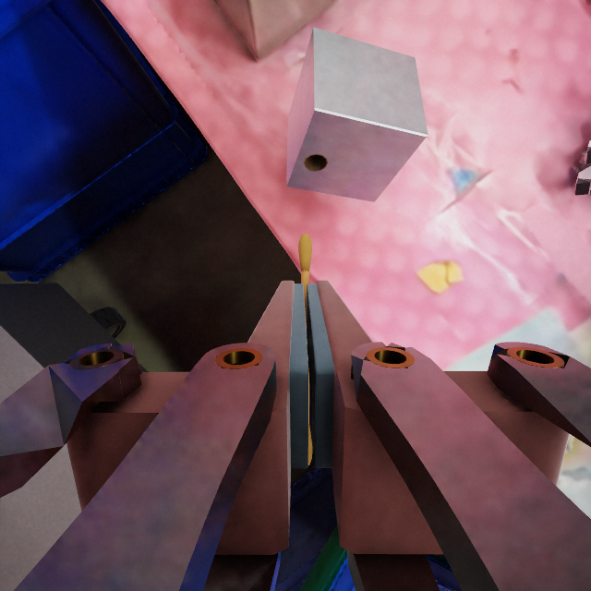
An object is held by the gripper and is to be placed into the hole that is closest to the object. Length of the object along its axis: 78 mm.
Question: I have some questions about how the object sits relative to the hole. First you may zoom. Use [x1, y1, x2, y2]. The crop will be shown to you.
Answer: [210, 90, 430, 310]
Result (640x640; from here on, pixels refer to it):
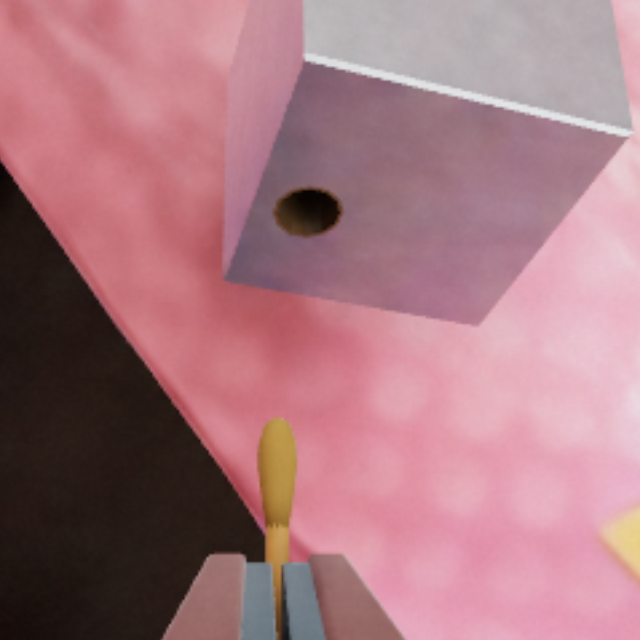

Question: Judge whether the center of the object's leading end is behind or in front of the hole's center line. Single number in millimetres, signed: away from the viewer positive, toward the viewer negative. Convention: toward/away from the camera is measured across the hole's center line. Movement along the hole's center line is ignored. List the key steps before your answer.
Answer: Leading end at (277, 418), hole at (308, 212)
Gap along the axis ≈ 33.8 mm
Pushed straight in, it lands at (277, 197)
Its miss has a component of 15.8 px toward the viewer
Scale that way ≈ 5.42 px/mm
Offset = 15.8 / 5.42 = 2.9 mm
Final answer: -2.9

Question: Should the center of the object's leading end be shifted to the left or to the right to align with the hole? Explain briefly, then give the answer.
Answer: Leading end at (277, 418), hole at (308, 212)
Gap along the axis ≈ 33.8 mm
Pushed straight in, it lands at (277, 197)
Its miss has a component of 30.6 px to the left
Scale that way ≈ 7.44 px/mm
Offset = 30.6 / 7.44 = 4.1 mm
Final answer: right

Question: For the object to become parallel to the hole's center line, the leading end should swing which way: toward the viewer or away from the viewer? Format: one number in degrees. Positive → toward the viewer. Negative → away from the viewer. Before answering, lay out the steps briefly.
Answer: If it were straight, the object would be seen about 59° from end-on
It's seen about 73° from end-on
Its tail end leans 73 - 59 = 14° away from the viewer, so its leading end points toward the viewer
Final answer: -14

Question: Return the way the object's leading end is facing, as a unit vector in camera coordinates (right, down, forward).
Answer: [0.00, -0.99, 0.11]

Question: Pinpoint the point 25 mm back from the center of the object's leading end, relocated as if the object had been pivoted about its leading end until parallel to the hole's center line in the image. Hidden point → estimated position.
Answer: (277, 613)
